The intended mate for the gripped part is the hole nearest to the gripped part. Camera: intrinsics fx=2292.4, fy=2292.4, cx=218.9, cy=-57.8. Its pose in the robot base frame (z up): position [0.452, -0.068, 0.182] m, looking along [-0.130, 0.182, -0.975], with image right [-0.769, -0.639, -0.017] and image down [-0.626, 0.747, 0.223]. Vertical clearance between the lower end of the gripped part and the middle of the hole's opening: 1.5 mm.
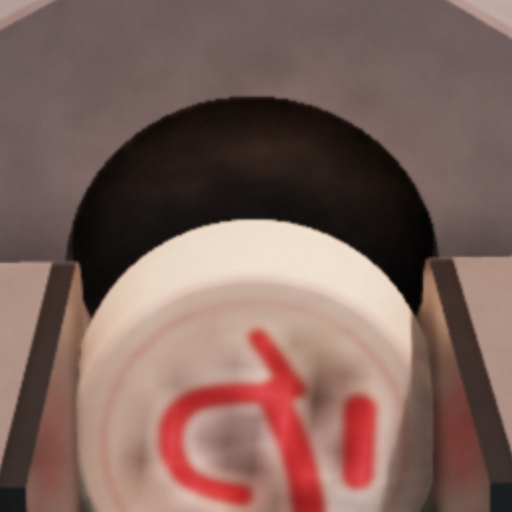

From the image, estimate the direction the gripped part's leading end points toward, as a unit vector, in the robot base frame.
[0.01, 0.00, -1.00]
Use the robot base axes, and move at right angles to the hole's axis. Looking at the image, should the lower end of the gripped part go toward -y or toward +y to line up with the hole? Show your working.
Move to the right ≈ -0.2 mm, along [-0.77, -0.64, 0.00]
Move away from the viewer ≈ -7.2 mm, along [-0.64, 0.77, 0.00]
y: -0.2 × -0.64 + -7.2 × 0.77 = -5.4 mm
Answer: -y
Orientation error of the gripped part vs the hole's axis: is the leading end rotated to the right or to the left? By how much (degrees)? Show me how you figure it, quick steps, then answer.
Leading end at (253,380)
10 mm back along its center line: (254,443)
If it were straight, that would be at (253,443)
The difference has a component of 1.1 px to the right
At about 15.21 px/mm, that's 1.1 / 15.21 = 0.1 mm
Its back end leans asin(0.1 / 10) = 1° that way, so its leading end points to the left
Answer: 1° left
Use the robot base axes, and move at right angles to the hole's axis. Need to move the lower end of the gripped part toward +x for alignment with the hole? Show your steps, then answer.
Move to the right ≈ -0.2 mm, along [-0.77, -0.64, 0.00]
Move away from the viewer ≈ -7.2 mm, along [-0.64, 0.77, 0.00]
x: -0.2 × -0.77 + -7.2 × -0.64 = 4.8 mm
Answer: yes
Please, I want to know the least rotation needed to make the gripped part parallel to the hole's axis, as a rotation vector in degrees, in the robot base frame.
[0, 0, 0]
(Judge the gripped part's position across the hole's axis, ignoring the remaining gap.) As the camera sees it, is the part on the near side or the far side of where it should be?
the far side
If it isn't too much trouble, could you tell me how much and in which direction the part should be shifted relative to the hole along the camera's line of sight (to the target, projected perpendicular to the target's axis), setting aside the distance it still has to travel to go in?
7.2 mm toward the camera
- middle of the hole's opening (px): (252,276)
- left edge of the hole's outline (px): (65,274)
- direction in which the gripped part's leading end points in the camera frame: [0.01, -0.23, 0.97]
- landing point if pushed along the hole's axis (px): (253,372)
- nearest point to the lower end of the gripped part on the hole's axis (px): (252,283)
